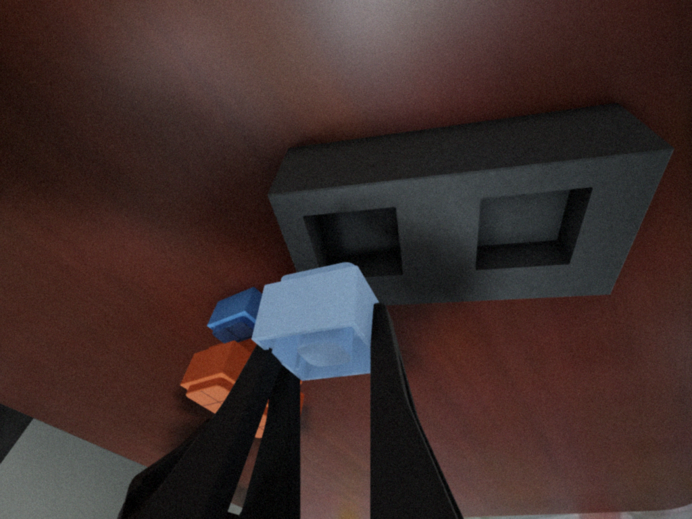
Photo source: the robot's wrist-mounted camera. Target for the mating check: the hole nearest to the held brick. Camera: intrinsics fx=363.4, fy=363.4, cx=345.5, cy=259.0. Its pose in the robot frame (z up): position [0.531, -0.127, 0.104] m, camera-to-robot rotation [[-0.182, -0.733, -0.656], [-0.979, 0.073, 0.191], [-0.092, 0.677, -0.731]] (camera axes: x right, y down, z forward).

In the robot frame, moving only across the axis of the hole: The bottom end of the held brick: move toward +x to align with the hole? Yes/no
No

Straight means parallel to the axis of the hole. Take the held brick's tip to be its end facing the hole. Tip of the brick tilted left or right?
Left

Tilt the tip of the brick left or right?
Right

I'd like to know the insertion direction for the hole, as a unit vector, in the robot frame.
[0.00, 0.00, -1.00]

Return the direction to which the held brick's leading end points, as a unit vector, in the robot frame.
[0.13, 0.01, -0.99]

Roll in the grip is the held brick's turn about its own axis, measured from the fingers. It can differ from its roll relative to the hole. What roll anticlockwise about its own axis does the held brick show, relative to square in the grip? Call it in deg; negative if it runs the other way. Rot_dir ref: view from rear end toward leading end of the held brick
7

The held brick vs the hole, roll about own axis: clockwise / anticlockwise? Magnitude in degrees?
Anticlockwise, 11°

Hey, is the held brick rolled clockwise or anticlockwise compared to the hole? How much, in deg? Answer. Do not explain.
Anticlockwise, 11°

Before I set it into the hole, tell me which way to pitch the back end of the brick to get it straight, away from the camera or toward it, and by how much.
Toward the camera by 7°

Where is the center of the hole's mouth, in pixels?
(355, 247)

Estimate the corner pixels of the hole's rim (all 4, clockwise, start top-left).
(302, 216), (395, 206), (403, 274), (323, 280)

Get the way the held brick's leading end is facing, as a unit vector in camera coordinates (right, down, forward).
[0.05, -0.77, 0.64]

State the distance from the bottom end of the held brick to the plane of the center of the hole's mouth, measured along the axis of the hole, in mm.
24 mm

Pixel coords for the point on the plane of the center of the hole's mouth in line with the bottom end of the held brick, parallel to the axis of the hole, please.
(338, 245)
